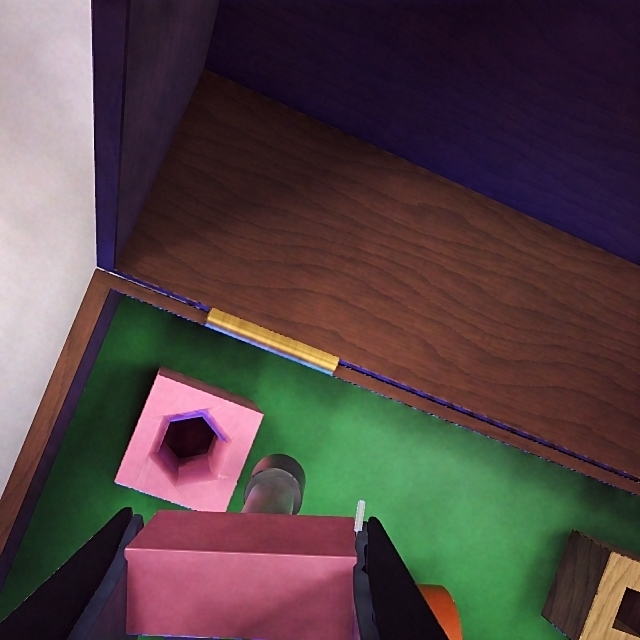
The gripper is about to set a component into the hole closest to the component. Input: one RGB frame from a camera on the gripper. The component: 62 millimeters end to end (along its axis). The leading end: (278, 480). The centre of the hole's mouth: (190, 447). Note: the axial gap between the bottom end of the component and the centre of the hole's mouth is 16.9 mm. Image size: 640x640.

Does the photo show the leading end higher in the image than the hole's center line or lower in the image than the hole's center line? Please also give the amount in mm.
4.4 mm lower
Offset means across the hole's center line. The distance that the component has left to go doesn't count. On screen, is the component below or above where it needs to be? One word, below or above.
below
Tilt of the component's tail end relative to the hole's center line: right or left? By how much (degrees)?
12° left
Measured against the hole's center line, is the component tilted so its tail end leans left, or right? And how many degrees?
12° left
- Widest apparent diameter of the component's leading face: 54 px
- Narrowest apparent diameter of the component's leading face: 53 px
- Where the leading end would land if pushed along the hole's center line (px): (269, 464)
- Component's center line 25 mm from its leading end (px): (267, 514)
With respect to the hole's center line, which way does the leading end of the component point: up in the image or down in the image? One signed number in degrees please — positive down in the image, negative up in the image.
-1
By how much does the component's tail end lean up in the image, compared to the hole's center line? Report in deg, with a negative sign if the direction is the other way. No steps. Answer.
-1
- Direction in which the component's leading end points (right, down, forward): [0.03, -0.03, 1.00]
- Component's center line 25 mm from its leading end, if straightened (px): (296, 511)
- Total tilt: 12°
